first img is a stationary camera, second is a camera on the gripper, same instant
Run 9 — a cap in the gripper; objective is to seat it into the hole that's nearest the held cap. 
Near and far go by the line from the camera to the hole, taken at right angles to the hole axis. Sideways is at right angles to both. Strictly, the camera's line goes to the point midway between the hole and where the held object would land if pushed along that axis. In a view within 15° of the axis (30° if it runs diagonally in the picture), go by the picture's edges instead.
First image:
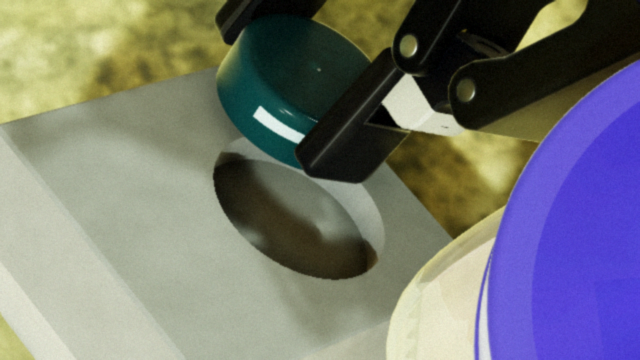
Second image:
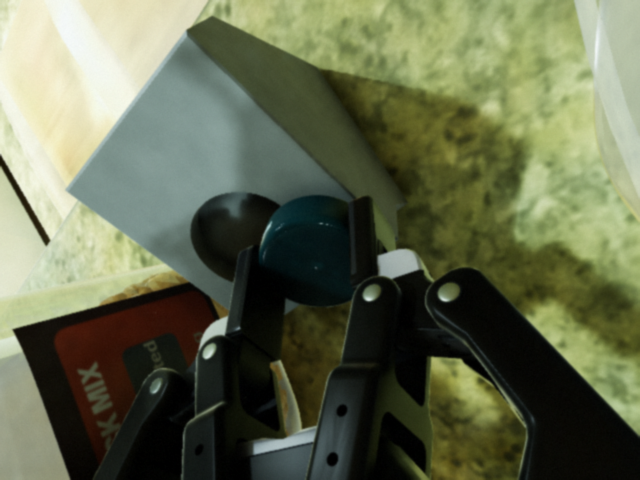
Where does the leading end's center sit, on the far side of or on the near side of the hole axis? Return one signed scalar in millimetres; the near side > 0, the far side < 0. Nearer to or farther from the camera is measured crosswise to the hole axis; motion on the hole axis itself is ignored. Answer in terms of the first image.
-24.8
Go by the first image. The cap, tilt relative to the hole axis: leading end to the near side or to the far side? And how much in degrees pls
near side, 1°
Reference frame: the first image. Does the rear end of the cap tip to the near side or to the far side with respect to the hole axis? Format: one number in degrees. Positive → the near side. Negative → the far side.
-1
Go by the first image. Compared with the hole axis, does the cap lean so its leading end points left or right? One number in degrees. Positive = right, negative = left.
-1
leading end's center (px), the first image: [290, 111]
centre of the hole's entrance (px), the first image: [300, 205]
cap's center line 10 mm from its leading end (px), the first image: [310, 82]
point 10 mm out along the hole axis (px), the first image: [319, 176]
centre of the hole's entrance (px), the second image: [247, 243]
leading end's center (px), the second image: [320, 242]
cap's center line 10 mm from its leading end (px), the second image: [317, 259]
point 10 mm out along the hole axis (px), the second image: [241, 259]
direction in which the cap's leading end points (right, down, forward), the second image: [0.09, -0.60, 0.79]
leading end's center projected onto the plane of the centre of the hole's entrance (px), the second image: [321, 237]
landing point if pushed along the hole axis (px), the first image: [285, 119]
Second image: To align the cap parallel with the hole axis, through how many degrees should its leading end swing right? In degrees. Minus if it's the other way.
1
